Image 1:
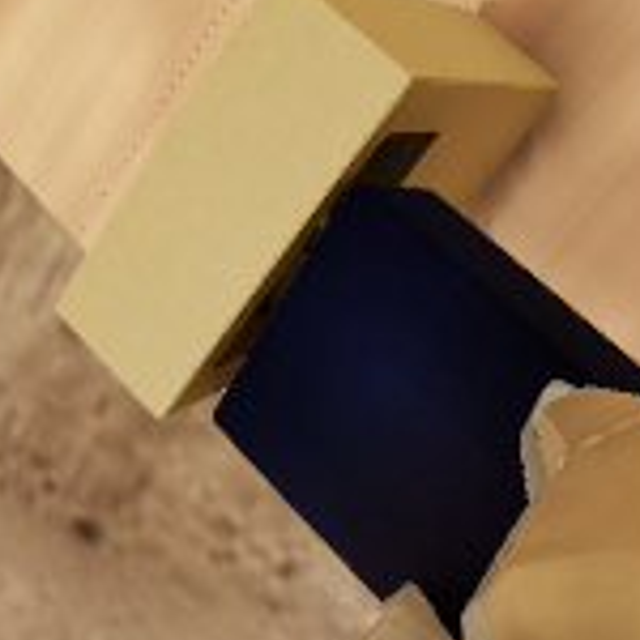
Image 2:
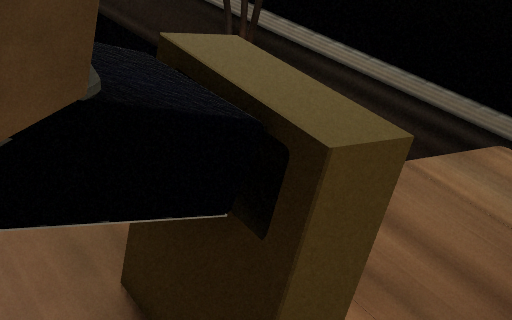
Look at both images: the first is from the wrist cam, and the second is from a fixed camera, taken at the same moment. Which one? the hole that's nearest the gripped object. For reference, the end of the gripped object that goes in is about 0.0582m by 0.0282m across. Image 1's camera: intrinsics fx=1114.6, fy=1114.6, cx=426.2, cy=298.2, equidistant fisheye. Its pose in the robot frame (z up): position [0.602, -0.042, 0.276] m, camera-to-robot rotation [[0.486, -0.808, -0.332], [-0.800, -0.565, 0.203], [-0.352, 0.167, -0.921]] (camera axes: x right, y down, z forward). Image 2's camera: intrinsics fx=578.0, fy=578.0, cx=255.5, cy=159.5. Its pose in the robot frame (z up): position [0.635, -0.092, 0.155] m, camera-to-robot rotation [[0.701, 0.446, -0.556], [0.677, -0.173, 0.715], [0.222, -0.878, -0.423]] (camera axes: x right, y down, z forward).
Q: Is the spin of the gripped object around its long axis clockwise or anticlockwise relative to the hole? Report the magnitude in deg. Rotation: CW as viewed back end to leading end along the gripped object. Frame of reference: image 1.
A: Anticlockwise, 1.2°
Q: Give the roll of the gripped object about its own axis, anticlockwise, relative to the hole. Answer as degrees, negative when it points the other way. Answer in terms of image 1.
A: +1.2
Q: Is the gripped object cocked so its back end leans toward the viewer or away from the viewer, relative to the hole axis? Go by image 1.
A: Toward
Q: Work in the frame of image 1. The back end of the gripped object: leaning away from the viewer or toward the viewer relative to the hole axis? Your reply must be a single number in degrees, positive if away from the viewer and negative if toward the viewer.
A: -13.0
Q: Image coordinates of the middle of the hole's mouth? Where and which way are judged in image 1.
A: (326, 248)
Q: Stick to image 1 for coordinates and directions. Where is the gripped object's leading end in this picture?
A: (315, 300)
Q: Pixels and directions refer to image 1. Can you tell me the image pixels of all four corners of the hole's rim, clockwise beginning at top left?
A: (386, 134), (443, 130), (279, 341), (209, 370)
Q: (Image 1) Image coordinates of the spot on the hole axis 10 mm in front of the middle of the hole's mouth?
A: (363, 283)
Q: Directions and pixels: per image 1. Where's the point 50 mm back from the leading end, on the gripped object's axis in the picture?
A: (498, 476)
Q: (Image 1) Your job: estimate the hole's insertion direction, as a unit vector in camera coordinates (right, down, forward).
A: [-0.72, -0.67, 0.15]
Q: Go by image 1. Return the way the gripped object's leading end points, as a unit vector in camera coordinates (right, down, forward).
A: [-0.69, -0.62, 0.37]
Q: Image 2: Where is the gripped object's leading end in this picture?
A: (188, 127)
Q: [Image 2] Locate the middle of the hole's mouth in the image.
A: (215, 147)
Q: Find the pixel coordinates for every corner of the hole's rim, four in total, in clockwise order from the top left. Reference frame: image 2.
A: (173, 65), (291, 149), (264, 243), (159, 146)
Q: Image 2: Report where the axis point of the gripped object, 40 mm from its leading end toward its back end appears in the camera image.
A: (68, 115)
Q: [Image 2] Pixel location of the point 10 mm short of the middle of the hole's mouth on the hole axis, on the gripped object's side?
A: (187, 151)
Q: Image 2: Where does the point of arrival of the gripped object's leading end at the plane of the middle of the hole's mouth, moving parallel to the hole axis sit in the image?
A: (202, 126)
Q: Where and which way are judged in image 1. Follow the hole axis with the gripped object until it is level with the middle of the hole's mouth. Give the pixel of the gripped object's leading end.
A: (296, 282)
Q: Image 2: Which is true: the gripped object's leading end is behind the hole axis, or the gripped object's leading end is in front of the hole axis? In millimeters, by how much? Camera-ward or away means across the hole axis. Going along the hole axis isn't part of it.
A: Behind, 6 mm
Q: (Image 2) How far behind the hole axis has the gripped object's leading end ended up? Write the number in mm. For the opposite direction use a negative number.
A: +6
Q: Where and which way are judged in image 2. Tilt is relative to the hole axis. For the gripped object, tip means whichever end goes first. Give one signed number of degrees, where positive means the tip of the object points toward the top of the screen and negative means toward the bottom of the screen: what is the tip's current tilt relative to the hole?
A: -7.7
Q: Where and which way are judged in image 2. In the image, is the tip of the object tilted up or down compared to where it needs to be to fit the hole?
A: down
